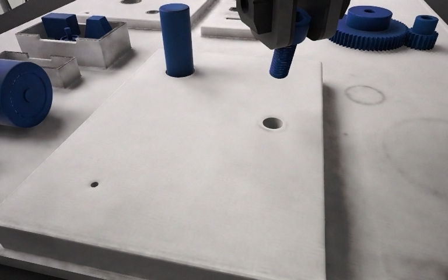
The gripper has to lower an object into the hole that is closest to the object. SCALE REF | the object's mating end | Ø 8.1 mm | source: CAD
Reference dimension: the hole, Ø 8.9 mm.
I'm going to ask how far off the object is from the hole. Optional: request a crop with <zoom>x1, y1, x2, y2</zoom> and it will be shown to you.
<zoom>200, 0, 350, 150</zoom>
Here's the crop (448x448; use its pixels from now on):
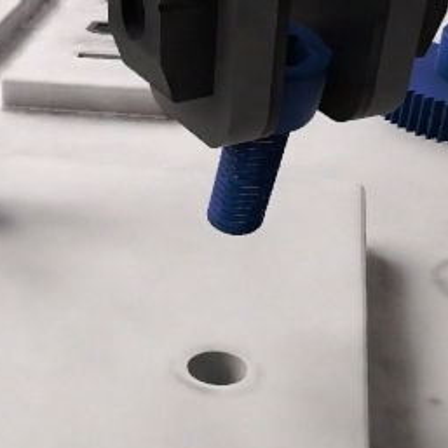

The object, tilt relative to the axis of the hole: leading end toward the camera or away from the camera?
Away

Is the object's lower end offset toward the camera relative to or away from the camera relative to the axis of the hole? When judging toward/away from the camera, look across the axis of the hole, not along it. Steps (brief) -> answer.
Leading end at (234, 217), hole at (218, 367)
Gap along the axis ≈ 20.2 mm
Pushed straight in, it lands at (222, 336)
Its miss has a component of 31.4 px away from the camera
Scale that way ≈ 3.53 px/mm
Offset = 31.4 / 3.53 = 8.9 mm
Answer: Away

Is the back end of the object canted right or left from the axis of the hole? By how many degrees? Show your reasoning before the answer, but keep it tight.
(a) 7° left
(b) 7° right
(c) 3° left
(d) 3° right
Leading end at (234, 217)
10 mm back along its center line: (249, 164)
If it were straight, that would be at (240, 151)
The difference has a component of 9.5 px right
At about 7.34 px/mm, that's 9.5 / 7.34 = 1.3 mm
Its back end leans asin(1.3 / 10) = 7° that way, so its leading end points left
Answer: b

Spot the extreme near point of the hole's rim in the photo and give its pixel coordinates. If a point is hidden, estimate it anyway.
(216, 384)

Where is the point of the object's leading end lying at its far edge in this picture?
(237, 199)

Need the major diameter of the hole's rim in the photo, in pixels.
61 px

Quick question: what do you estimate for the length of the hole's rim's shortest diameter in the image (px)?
33 px

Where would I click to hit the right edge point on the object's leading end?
(262, 222)

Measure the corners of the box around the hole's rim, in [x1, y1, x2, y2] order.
[187, 350, 248, 384]

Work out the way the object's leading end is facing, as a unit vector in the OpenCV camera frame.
[-0.07, 0.57, 0.82]

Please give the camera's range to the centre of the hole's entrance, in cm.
14.9 cm

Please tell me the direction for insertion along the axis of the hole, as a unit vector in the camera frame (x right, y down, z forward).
[0.01, 0.80, 0.60]

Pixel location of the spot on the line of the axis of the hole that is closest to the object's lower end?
(229, 245)
